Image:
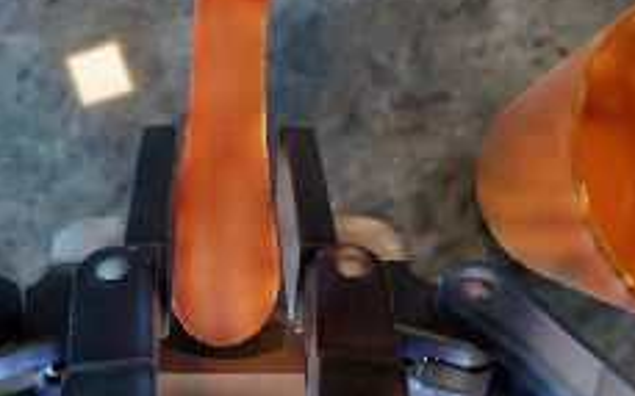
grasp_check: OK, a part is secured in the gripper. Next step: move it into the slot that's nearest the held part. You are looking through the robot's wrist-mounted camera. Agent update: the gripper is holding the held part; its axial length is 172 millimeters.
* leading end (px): (221, 335)
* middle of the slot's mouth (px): (224, 339)
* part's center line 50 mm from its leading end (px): (231, 150)
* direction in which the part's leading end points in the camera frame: [-0.09, 0.88, 0.46]

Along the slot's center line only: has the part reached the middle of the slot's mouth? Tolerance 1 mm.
yes
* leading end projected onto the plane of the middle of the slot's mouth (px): (220, 339)

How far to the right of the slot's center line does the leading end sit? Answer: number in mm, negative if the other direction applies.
-0.8

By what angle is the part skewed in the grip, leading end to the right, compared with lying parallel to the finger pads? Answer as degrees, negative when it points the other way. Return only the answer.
-1.2

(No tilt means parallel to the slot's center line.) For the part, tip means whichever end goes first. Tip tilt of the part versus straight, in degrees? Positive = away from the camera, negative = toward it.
+4.6°

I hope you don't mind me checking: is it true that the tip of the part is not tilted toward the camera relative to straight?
Yes
